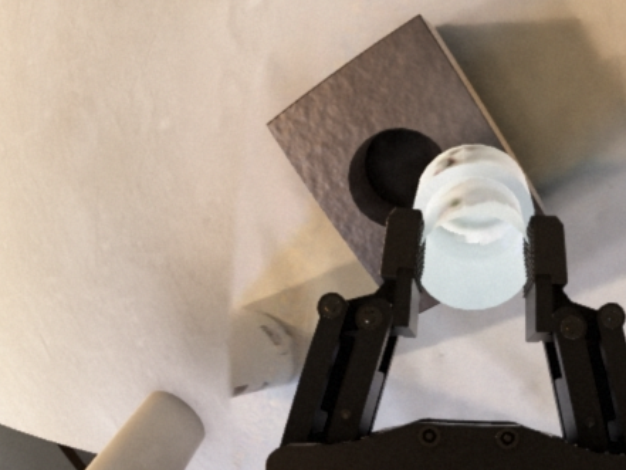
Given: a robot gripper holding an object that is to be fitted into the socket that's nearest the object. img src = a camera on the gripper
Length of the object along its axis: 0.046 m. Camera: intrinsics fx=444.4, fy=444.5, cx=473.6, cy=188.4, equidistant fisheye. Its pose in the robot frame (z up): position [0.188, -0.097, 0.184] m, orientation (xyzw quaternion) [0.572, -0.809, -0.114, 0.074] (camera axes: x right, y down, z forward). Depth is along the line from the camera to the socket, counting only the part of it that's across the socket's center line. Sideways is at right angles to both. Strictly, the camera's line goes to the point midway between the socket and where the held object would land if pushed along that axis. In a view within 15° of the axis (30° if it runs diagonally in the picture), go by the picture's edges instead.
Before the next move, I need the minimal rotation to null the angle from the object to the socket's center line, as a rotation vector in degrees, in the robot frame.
[2, 8, 0]
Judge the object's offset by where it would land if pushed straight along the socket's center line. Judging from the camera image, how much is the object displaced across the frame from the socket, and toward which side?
26.8 mm toward the right
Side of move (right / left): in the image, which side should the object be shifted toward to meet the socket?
Left
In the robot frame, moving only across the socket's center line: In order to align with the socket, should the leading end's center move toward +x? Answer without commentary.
Yes
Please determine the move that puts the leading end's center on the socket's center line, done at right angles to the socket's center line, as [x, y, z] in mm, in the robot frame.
[11.3, 25.5, 0.0]
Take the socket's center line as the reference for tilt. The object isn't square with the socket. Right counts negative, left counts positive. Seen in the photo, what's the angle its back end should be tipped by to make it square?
4°
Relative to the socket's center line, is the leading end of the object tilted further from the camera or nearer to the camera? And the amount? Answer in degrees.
Nearer, 8°
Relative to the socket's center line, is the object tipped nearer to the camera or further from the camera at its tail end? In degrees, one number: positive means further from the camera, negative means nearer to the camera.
8
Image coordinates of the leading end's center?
[472, 193]
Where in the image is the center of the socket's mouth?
[398, 179]
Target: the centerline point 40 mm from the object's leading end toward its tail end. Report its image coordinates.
[472, 255]
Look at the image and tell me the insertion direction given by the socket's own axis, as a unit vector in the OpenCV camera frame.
[0.01, -0.27, 0.96]
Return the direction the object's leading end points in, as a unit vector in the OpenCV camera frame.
[0.00, -0.41, 0.91]
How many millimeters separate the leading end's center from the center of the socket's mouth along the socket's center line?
10.5 mm
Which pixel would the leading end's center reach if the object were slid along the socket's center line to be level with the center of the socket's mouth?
[472, 185]
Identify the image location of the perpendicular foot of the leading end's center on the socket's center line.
[393, 187]
